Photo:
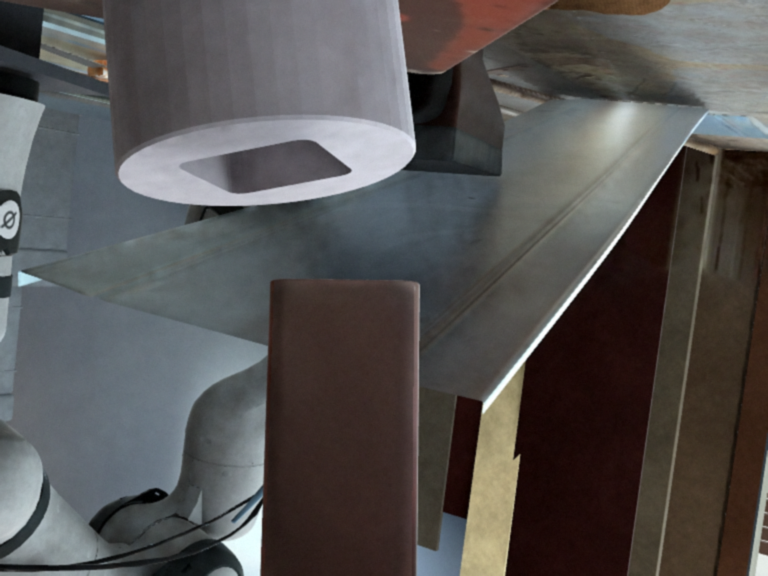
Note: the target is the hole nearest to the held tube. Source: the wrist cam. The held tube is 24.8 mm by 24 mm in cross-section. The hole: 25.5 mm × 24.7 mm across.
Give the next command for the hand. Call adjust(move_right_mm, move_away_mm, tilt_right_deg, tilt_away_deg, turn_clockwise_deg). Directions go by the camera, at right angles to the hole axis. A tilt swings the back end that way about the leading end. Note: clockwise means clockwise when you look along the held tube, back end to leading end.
adjust(-11.3, 4.4, 7, 0, -15)
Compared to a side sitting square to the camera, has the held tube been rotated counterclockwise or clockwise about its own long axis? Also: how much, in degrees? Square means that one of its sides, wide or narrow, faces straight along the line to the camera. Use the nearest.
Counterclockwise, 3°
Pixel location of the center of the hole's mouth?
(269, 169)
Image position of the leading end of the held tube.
(347, 290)
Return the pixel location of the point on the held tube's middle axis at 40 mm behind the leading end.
(342, 532)
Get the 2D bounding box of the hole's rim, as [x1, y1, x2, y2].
[171, 137, 356, 195]
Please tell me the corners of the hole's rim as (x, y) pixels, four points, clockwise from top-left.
(171, 164), (309, 137), (356, 173), (235, 195)
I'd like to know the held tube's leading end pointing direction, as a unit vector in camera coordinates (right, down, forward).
[0.01, -0.99, 0.15]
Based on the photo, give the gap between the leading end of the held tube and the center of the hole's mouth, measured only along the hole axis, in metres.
0.0239 m
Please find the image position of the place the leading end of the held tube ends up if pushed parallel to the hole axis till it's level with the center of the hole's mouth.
(332, 156)
